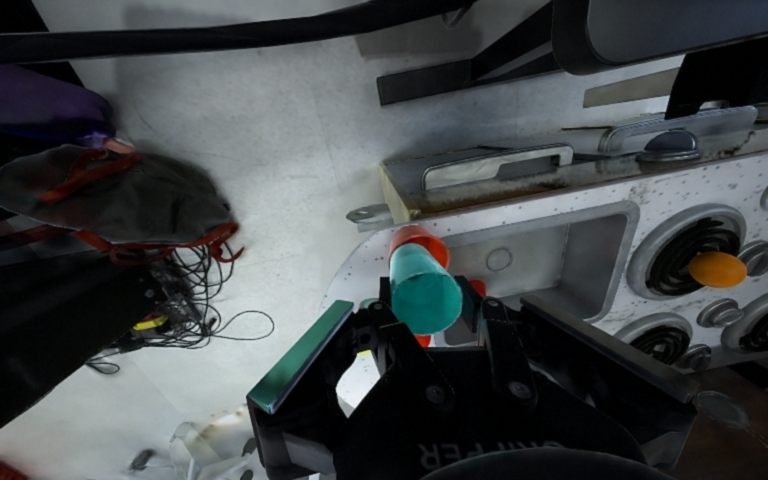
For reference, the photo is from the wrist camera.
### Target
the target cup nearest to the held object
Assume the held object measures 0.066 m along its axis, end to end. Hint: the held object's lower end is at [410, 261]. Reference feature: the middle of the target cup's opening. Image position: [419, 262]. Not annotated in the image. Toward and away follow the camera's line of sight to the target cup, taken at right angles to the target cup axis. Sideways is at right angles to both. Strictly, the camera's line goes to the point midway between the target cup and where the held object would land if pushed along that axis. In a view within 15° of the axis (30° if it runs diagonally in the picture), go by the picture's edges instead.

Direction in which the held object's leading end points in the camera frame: [-0.05, -0.33, 0.94]
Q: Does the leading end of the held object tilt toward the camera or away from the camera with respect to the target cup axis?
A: Away
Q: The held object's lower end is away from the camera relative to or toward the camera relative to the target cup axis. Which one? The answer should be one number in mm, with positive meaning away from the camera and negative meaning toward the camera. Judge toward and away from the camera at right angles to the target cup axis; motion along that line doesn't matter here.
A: -7.9
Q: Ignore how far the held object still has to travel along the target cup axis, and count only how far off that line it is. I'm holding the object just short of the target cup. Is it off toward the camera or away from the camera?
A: It's off toward the camera.
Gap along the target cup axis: 5.1 mm
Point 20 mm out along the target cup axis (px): [424, 274]
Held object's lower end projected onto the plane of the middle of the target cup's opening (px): [409, 259]
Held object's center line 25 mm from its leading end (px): [415, 274]
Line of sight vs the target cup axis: 33°
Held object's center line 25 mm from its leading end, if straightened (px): [416, 277]
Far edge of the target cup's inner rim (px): [428, 284]
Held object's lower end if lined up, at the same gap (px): [420, 265]
